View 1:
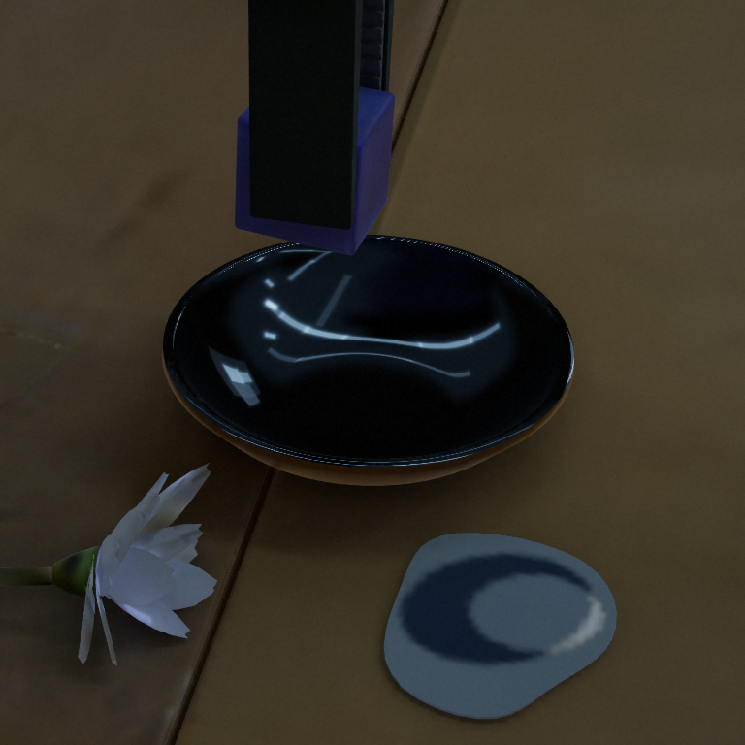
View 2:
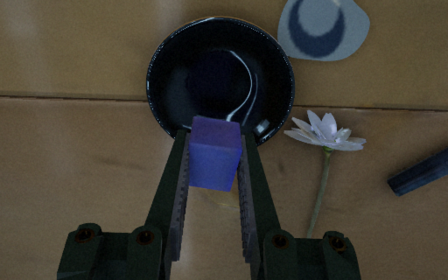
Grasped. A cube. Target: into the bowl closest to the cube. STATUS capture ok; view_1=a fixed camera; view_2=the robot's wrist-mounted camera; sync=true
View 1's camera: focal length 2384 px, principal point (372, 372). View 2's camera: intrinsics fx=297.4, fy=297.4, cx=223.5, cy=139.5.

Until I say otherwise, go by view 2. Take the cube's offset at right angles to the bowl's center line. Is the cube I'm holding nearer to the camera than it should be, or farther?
It's farther than it should be.
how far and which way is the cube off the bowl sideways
6 mm left
